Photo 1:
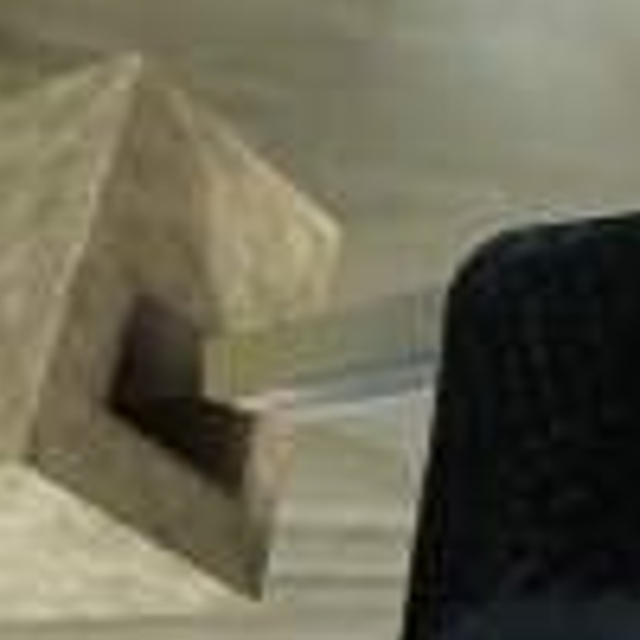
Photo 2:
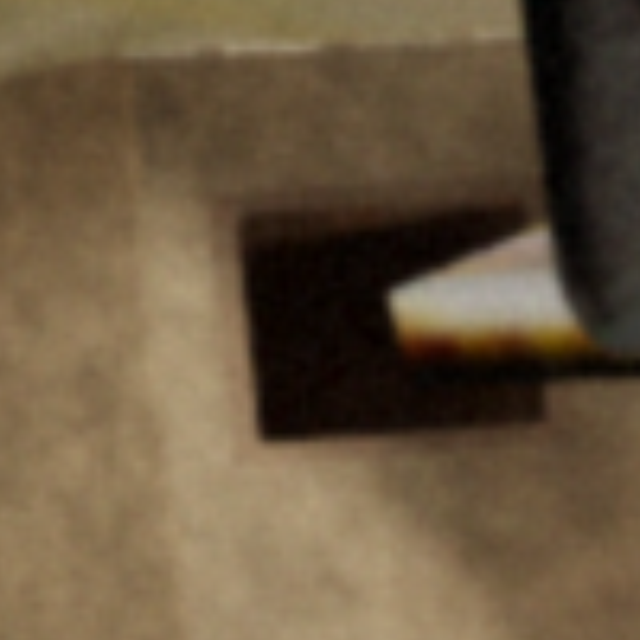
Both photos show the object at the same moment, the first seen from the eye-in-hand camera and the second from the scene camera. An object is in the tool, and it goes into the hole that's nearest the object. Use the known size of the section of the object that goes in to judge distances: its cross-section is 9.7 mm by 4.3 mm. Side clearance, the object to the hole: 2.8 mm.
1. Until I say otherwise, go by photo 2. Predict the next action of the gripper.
Tilt the object's rear end 4 degrees toward the top of the picture, pivoting on its leading end. Twist it 16 degrees clockwise, as seen from its rear end. Then push it straight in.
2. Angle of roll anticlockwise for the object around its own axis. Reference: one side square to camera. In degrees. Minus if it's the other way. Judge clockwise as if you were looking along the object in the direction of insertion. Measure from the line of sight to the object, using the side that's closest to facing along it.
16
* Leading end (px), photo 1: [244, 384]
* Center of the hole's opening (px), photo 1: [188, 394]
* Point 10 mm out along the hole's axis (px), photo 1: [291, 378]
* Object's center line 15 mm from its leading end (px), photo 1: [418, 346]
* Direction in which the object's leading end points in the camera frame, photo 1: [-0.88, 0.18, 0.43]
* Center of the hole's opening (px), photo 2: [393, 318]
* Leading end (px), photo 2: [473, 305]
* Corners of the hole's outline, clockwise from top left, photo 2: [234, 213], [524, 195], [548, 422], [259, 444]
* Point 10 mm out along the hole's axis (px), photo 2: [529, 294]
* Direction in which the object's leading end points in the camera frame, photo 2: [-0.62, 0.03, 0.78]
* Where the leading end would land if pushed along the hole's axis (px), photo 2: [395, 319]
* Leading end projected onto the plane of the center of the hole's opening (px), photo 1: [187, 393]
